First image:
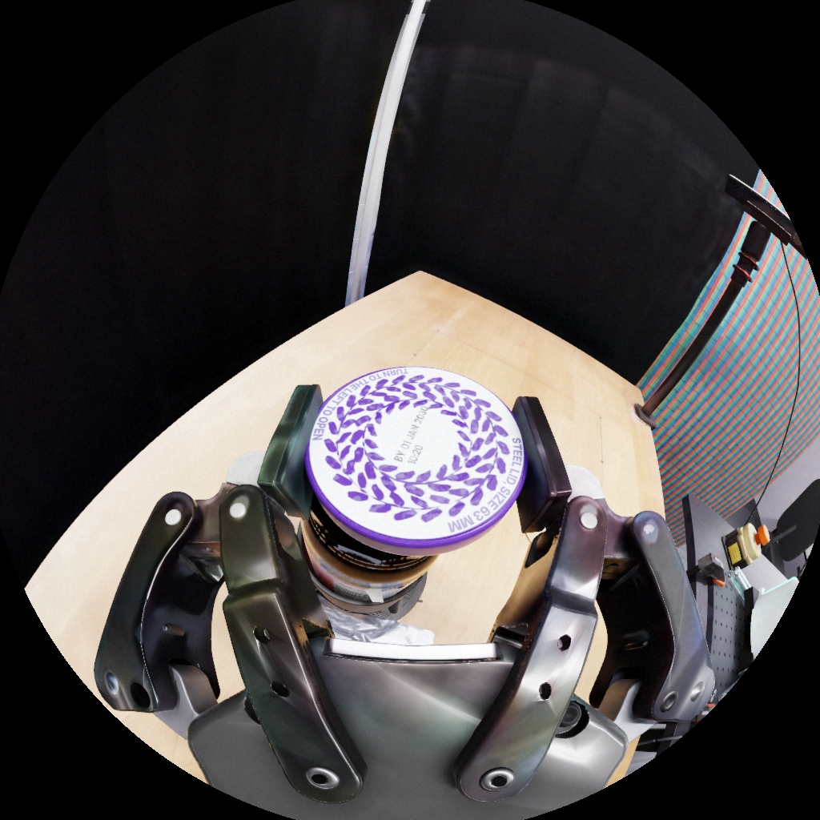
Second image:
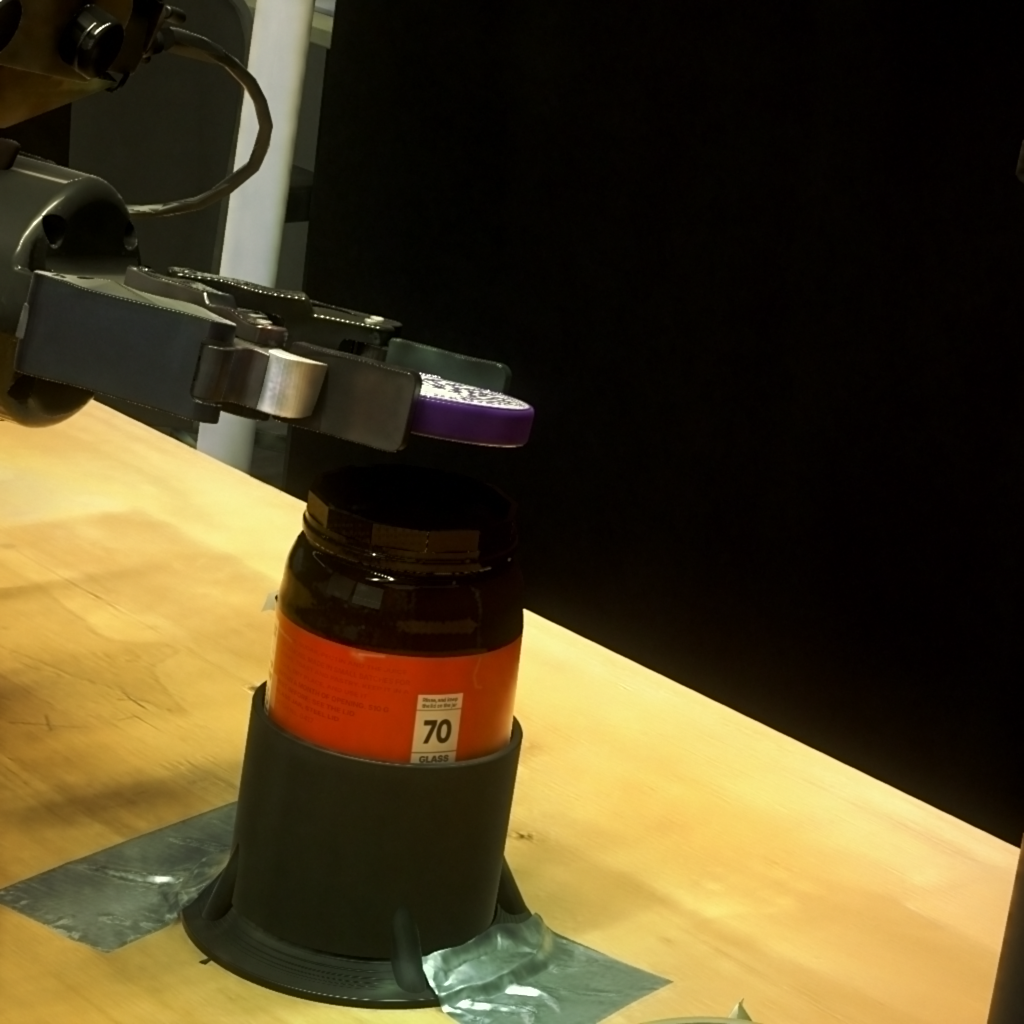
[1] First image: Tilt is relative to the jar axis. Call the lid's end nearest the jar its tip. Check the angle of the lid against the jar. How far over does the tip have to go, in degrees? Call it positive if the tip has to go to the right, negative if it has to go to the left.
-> -10.9°
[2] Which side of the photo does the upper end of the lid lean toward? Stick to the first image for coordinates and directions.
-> The left.
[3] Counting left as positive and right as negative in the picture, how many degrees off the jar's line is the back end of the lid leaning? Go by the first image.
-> 10.9°
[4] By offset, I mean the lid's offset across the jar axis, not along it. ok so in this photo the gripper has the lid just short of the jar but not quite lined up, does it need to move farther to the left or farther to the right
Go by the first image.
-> farther to the left
